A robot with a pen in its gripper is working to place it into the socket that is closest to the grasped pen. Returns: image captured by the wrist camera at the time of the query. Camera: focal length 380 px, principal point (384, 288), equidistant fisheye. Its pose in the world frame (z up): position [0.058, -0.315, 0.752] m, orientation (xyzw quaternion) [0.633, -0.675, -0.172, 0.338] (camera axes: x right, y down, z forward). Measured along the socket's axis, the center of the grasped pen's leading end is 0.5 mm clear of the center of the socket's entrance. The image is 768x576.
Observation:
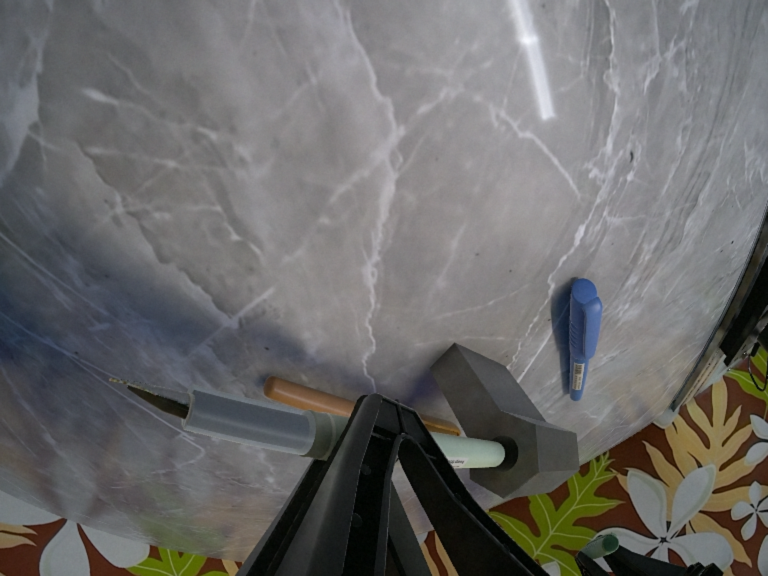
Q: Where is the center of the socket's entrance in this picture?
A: (501, 453)
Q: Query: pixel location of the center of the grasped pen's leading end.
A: (496, 454)
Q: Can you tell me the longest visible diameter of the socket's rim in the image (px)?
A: 37 px
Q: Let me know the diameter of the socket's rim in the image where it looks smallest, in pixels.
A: 32 px
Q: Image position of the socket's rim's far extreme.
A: (485, 452)
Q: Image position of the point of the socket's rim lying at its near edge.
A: (518, 454)
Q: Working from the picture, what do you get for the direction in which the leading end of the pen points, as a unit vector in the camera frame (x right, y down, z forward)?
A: [0.75, 0.35, 0.56]
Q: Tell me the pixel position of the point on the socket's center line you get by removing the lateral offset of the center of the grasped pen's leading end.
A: (500, 453)
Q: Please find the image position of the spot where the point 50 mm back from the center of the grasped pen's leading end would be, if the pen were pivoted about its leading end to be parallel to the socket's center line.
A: (406, 444)
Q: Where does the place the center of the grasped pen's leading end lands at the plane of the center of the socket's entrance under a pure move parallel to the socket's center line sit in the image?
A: (496, 454)
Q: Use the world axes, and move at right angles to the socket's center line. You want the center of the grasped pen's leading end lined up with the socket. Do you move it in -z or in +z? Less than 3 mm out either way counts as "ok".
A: ok
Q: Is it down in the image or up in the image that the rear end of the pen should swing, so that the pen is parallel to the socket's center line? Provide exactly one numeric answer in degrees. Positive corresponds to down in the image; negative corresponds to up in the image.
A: -1
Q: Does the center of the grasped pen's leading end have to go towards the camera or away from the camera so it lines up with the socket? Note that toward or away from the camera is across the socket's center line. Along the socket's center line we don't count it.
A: towards
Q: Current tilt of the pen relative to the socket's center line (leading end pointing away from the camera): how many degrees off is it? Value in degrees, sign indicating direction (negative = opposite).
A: -3
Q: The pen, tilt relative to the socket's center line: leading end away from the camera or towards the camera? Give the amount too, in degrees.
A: towards, 3 deg
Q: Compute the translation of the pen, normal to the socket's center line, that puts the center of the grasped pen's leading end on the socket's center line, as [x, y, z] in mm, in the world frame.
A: [1.5, -1.3, 0.8]
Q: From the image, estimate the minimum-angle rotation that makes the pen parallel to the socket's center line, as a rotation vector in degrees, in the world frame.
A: [0, 0, -3]
